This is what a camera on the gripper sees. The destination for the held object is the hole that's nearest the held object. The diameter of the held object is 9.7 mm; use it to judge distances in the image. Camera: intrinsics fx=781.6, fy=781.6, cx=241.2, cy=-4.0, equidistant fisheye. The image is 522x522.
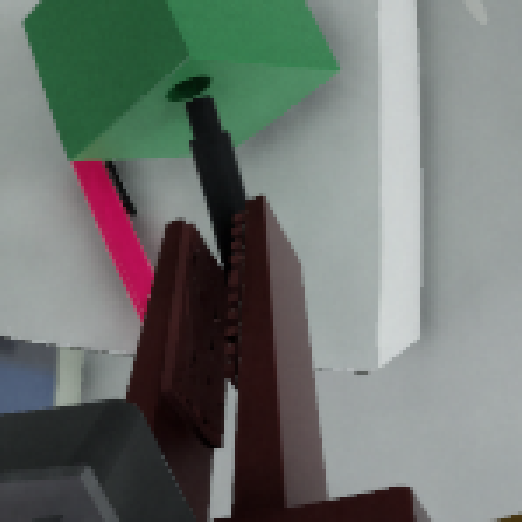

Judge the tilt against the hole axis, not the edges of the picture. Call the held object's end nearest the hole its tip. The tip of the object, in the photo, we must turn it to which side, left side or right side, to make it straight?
left
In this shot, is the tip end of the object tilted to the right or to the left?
It's tilted to the right.
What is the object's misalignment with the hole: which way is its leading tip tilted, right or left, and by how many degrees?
Right, 7.7 degrees
